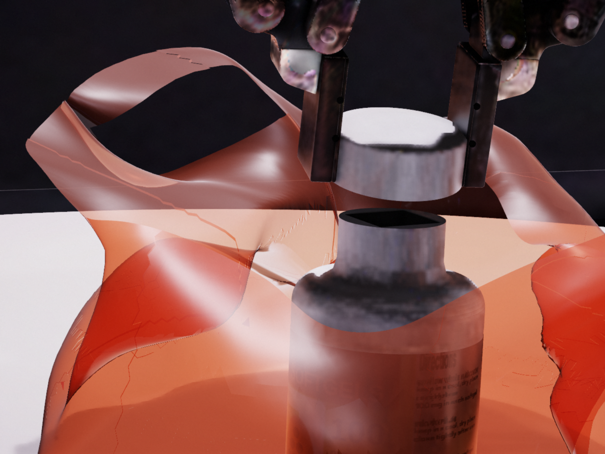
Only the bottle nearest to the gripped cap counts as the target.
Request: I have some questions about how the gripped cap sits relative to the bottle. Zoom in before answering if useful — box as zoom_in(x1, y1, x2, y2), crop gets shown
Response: zoom_in(280, 80, 470, 270)
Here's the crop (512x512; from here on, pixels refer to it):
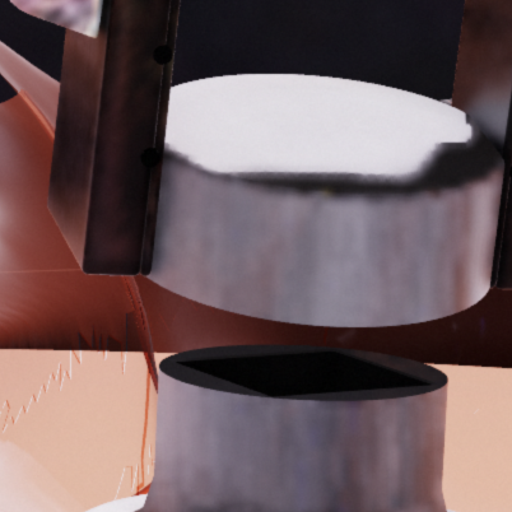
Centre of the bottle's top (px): [303, 371]
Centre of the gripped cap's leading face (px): [307, 260]
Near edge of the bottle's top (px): [301, 400]
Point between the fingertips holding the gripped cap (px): [298, 259]
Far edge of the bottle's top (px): [304, 344]
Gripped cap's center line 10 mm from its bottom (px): [317, 171]
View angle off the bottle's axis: 79°
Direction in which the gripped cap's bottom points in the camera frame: [-0.08, 0.93, 0.37]
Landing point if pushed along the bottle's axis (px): [302, 368]
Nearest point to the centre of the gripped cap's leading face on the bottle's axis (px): [308, 262]

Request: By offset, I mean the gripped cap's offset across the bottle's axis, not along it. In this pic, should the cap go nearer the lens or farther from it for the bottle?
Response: Nearer

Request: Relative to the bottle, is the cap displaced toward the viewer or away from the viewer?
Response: Away from the viewer

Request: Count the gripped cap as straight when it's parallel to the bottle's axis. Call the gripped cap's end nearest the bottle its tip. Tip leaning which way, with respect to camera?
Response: Away from the camera.

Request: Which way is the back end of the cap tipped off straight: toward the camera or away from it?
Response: The back end is tipped toward the camera.

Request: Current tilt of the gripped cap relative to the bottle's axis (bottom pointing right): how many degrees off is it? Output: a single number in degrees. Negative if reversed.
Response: -3

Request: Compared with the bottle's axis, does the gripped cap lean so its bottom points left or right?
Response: Left
